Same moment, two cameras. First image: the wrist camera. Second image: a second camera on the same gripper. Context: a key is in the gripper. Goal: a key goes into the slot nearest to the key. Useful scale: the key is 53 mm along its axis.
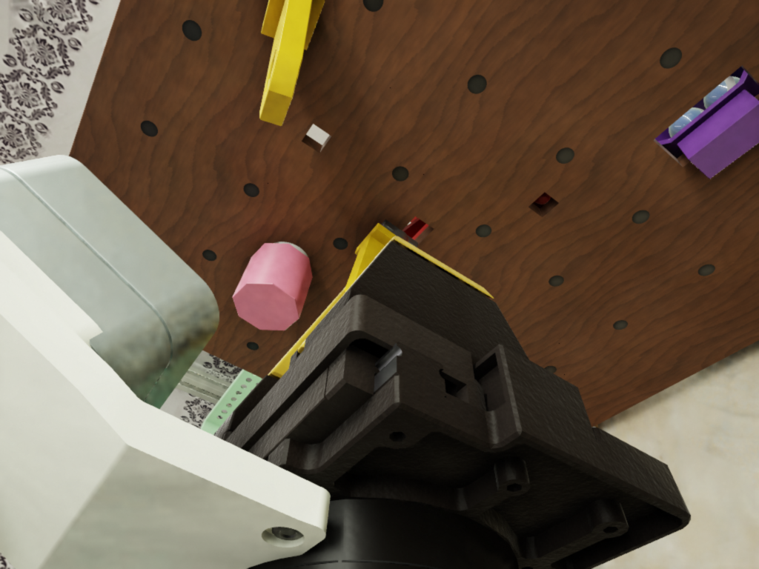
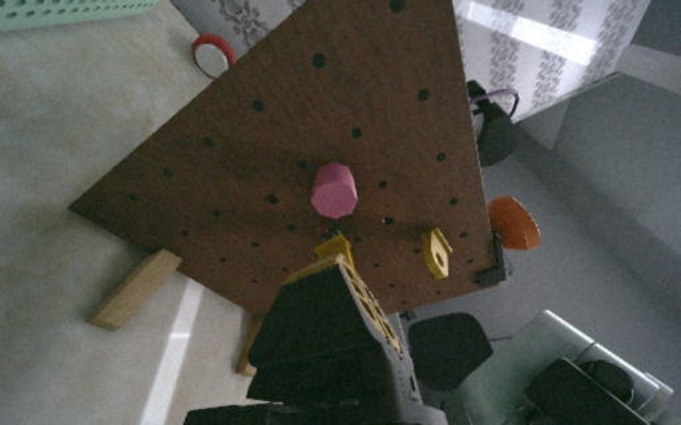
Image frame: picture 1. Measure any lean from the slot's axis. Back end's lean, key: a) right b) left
b
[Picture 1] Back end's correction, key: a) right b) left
a
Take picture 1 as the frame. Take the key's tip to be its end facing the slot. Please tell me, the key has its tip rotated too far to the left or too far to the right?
Too far to the right.
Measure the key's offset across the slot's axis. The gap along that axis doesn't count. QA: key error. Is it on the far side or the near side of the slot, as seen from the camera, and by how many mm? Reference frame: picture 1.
Near side, 2.7 mm
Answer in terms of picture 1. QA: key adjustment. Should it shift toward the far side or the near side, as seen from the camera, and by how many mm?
Far side, 2.7 mm
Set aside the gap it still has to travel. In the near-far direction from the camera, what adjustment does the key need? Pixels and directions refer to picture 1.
Move it farther from the camera.
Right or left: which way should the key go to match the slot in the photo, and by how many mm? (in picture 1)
Right, 4.4 mm
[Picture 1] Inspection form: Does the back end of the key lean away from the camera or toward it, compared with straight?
The back end leans 5.9° toward the camera.
